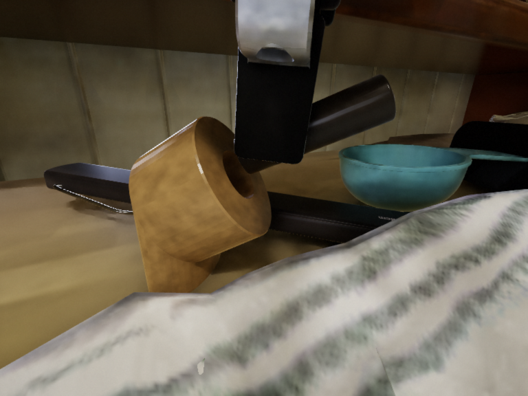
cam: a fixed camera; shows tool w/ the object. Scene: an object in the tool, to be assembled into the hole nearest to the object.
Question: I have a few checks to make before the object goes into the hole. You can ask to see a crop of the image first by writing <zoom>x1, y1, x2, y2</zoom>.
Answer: <zoom>150, 40, 370, 260</zoom>
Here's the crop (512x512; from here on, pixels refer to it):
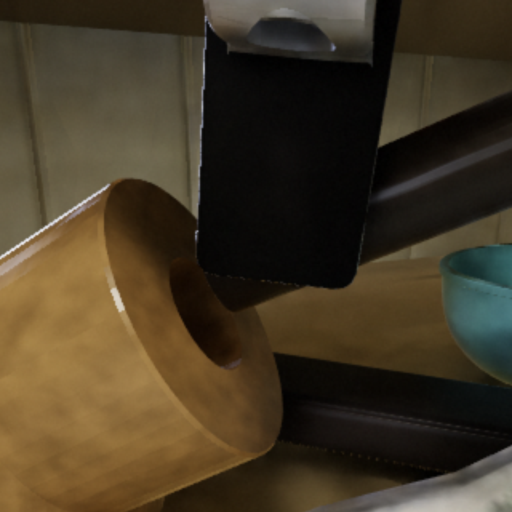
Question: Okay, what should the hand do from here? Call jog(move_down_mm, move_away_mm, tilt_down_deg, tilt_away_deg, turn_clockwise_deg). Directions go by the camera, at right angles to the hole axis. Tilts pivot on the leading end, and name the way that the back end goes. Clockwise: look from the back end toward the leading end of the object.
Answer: jog(5.0, -5.6, -6, -2, 0)
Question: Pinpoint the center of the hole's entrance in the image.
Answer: (207, 313)
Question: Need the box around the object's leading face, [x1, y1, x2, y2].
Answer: [190, 227, 234, 315]
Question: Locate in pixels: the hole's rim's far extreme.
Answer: (225, 302)
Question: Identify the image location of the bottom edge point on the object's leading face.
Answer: (231, 315)
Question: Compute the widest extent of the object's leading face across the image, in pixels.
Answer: 95 px
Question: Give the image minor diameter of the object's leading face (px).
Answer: 28 px
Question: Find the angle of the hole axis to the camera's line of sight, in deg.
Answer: 68°
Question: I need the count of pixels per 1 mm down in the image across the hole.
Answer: 6.9
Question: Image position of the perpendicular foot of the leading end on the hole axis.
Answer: (218, 308)
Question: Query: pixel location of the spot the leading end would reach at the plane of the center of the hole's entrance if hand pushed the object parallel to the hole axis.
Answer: (203, 277)
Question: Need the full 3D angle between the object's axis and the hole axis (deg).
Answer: 7°
